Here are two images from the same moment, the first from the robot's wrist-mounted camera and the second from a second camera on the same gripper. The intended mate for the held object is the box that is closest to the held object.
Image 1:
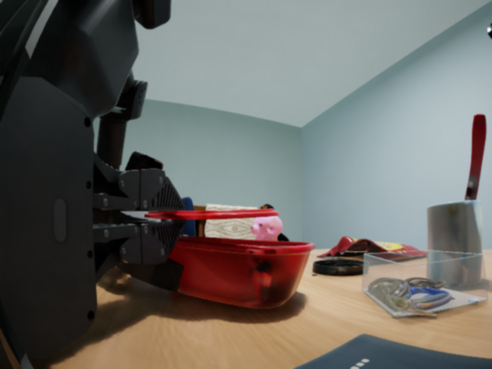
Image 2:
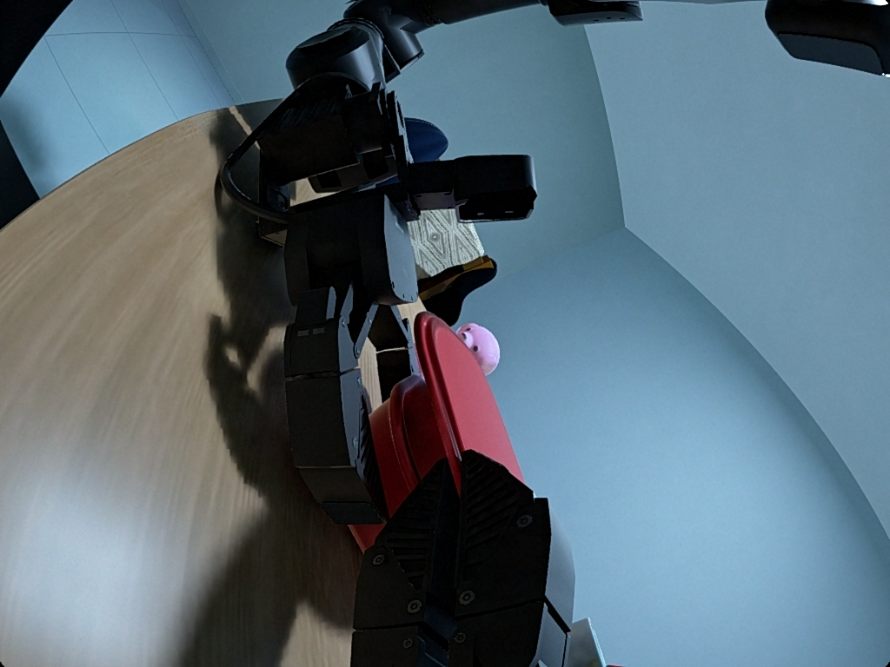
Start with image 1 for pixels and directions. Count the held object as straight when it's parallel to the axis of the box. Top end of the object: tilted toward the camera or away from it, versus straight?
Toward
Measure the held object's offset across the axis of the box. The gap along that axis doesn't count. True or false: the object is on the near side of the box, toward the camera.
False
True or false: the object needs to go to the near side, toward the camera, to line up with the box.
True
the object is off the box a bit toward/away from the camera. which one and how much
away, 7.0 mm
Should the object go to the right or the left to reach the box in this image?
The right
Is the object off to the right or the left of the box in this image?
The left
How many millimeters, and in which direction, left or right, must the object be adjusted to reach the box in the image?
32.1 mm, right
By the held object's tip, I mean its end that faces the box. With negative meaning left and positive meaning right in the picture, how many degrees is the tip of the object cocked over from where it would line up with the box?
5°
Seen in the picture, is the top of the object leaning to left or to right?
left
